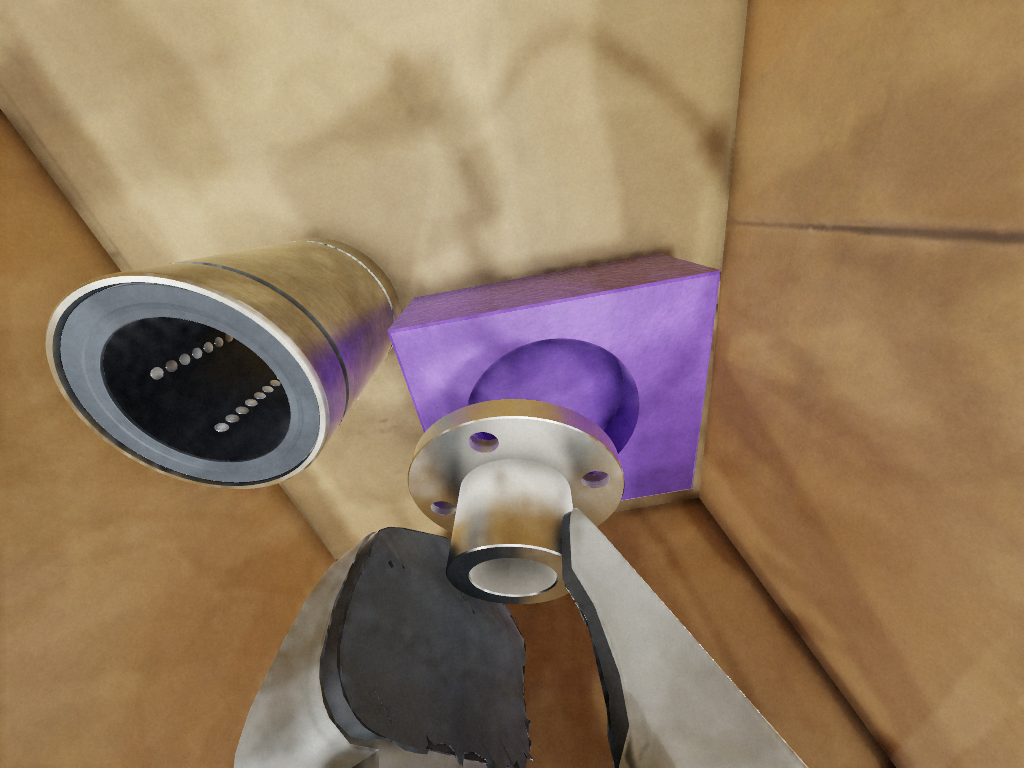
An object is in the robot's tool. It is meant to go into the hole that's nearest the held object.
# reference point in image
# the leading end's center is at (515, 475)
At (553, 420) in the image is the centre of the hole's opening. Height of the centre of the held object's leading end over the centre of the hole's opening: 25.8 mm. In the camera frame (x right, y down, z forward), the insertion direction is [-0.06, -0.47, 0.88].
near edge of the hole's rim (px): (540, 340)
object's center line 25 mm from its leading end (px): (513, 572)
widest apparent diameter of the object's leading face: 205 px
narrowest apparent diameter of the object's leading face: 130 px
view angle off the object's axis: 53.2°
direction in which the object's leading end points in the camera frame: [0.03, -0.61, 0.79]
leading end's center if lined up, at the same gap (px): (569, 473)
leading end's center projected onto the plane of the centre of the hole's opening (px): (510, 421)
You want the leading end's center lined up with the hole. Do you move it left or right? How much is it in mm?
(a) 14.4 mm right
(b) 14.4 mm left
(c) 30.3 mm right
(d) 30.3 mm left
a
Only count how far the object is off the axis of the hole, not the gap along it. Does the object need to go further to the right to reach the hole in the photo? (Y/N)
Y
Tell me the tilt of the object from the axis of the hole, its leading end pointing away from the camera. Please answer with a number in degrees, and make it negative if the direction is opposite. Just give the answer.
-8.7
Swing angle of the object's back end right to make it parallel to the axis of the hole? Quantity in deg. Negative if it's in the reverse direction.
6.8
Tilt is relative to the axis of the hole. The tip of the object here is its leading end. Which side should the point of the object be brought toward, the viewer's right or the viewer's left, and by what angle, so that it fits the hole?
The viewer's left, 6.8°
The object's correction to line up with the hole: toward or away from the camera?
Away
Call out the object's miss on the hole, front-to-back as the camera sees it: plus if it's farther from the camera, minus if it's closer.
-3.1 mm
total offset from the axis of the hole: 14.7 mm
